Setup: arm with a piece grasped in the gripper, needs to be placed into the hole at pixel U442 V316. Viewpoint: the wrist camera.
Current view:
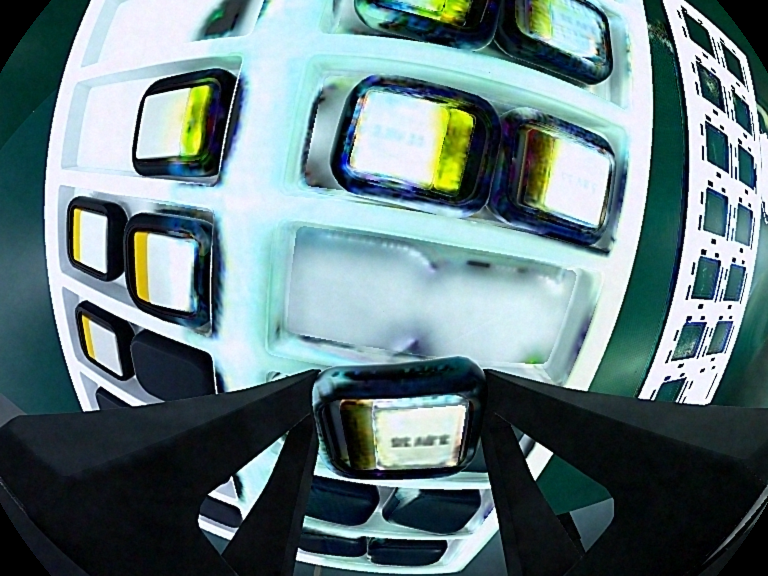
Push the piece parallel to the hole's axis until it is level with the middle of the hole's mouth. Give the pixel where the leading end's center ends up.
[397, 379]
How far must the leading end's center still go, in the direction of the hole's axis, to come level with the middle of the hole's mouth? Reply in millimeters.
17.0 mm
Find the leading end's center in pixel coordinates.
[397, 409]
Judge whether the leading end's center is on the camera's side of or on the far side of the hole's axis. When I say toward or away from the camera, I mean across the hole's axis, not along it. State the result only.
Far side
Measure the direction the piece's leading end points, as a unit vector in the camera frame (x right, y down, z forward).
[0.02, -0.28, 0.96]
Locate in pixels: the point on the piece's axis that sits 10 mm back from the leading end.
[397, 431]
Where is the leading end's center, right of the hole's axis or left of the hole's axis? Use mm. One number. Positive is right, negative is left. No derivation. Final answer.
-18.3
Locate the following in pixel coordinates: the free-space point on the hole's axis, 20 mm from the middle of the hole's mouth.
[453, 344]
